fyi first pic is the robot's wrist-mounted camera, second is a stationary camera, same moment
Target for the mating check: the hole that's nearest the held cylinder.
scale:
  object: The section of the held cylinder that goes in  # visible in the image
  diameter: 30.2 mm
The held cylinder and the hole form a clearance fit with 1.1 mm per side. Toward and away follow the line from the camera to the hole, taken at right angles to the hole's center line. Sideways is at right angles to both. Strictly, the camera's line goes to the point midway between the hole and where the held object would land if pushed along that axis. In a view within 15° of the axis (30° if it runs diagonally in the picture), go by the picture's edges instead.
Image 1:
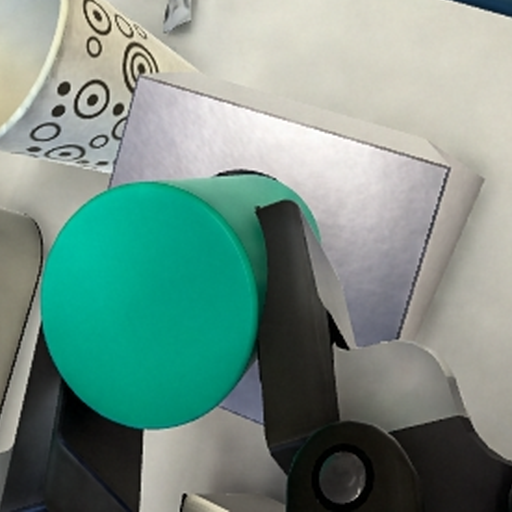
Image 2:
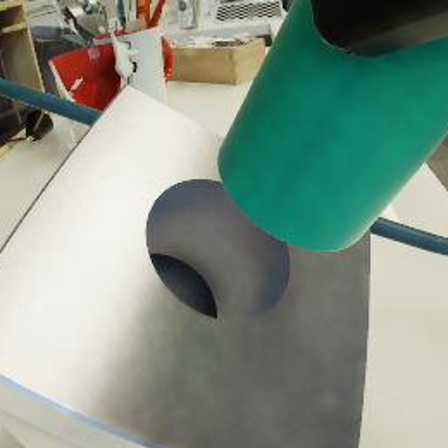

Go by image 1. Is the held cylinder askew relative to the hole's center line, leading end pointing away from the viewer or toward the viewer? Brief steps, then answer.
Leading end at (250, 246)
50 mm back along its center line: (166, 285)
If it were straight, that would be at (196, 341)
The difference has a component of 26.2 px toward the viewer
At about 6.77 px/mm, that's 26.2 / 6.77 = 3.9 mm
Its back end leans asin(3.9 / 50) = 4° that way, so its leading end points away from the viewer
Answer: away
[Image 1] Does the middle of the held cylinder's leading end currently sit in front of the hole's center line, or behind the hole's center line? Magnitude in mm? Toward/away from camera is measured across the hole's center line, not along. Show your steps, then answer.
Image 1: leading end at (250, 246), hole at (243, 237)
Image 2: leading end at (294, 186), hole at (223, 244)
Let g be the gap along the axis, d the offset away from image 1's camera, and s the offset to the right in image 1
s ≈ 2.6 mm
In image 1 it looks 0.7 mm out along the axis: 0.29 g + 0.96 d - 0.02 s = 0.7
In image 2 it looks 16.2 mm out along the axis: 0.64 g - 0.76 d + 0.07 s = 16.2
Solving: g = 19.1 mm, d = -5.0 mm
Answer: 5.0 mm in front
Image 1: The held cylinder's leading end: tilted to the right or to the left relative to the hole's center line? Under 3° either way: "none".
right
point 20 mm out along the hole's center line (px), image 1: (227, 260)
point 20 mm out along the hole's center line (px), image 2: (276, 188)
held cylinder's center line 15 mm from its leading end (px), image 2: (336, 120)
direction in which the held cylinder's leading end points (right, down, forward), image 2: [-0.36, 0.69, 0.63]
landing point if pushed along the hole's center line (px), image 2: (243, 237)
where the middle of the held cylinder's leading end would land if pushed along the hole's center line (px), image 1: (263, 226)
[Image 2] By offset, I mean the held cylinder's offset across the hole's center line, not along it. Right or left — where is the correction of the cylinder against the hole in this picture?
Left
